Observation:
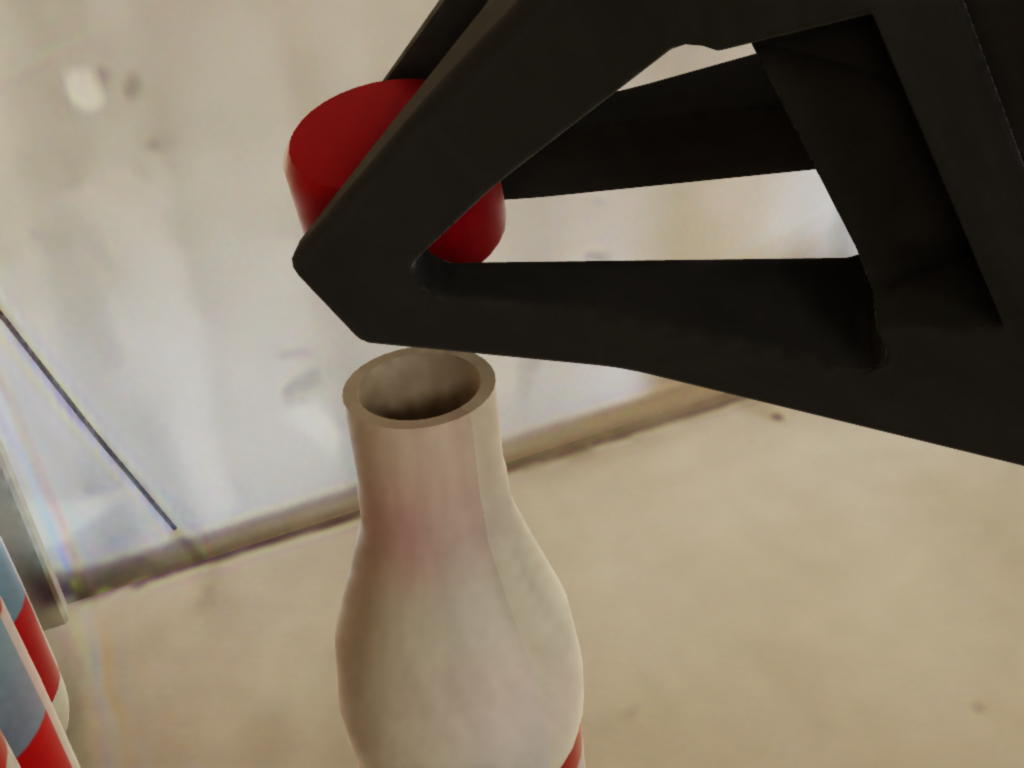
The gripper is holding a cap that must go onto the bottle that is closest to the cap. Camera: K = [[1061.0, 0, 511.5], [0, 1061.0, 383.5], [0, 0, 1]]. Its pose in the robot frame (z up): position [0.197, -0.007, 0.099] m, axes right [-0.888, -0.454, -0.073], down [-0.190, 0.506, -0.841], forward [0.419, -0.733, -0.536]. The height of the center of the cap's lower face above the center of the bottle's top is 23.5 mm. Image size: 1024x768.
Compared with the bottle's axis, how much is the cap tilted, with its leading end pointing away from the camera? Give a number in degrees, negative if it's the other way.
14
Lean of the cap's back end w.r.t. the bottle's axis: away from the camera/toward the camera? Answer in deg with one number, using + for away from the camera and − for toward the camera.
-14
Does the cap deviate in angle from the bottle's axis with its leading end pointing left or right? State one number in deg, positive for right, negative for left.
5
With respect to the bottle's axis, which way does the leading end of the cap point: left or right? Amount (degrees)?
right, 5 degrees
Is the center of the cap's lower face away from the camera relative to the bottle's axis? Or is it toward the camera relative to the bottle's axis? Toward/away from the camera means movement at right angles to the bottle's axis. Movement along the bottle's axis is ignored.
toward
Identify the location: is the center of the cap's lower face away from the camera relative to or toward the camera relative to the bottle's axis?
toward
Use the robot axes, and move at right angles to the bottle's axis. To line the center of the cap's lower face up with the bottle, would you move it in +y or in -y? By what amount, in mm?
+y, 0.3 mm
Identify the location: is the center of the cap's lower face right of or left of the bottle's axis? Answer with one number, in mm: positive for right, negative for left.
1.4
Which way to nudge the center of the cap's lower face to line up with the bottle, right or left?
left
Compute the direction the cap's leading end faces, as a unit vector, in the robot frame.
[0.06, -0.25, -0.97]
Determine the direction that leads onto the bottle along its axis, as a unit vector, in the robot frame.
[0.00, 0.00, -1.00]
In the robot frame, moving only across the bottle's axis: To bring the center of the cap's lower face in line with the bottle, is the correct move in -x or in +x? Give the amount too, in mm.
+x, 1.5 mm
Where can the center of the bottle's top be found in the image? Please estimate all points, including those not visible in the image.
[419, 384]
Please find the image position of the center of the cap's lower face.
[407, 228]
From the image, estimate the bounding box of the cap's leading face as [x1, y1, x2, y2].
[309, 168, 506, 296]
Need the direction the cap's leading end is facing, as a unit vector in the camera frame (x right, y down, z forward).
[0.13, 0.68, 0.72]
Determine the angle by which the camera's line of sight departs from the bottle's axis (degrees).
58 degrees
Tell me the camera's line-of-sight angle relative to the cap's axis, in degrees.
53 degrees
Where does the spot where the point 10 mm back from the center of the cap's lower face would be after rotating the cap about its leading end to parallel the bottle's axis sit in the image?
[397, 151]
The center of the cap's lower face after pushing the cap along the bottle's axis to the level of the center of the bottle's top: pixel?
[429, 385]
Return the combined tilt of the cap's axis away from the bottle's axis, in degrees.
15 degrees
